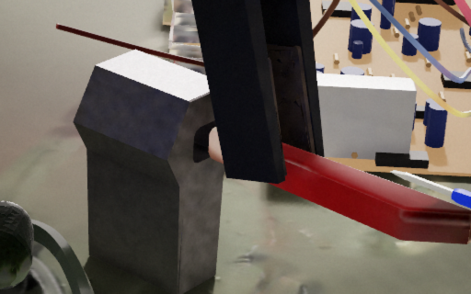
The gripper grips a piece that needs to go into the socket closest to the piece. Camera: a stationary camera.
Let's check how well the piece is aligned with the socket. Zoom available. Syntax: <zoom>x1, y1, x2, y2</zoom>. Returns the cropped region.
<zoom>170, 60, 330, 220</zoom>
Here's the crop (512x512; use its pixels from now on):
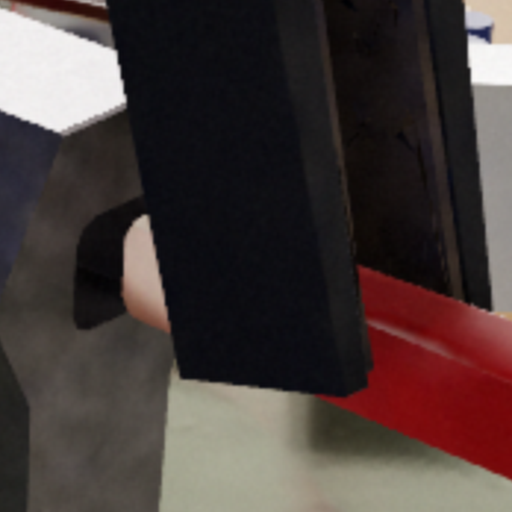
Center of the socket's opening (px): [116, 262]
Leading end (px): [137, 256]
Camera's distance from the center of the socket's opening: 63.7 cm
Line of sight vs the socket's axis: 56.5 deg
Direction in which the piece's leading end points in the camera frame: [-0.79, -0.30, 0.54]
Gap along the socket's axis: 1.4 mm
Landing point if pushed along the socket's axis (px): [128, 252]
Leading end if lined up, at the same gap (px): [125, 265]
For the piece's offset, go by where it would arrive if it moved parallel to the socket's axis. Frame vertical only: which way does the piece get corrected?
Toward the bottom
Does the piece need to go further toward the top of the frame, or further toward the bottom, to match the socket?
Further toward the bottom
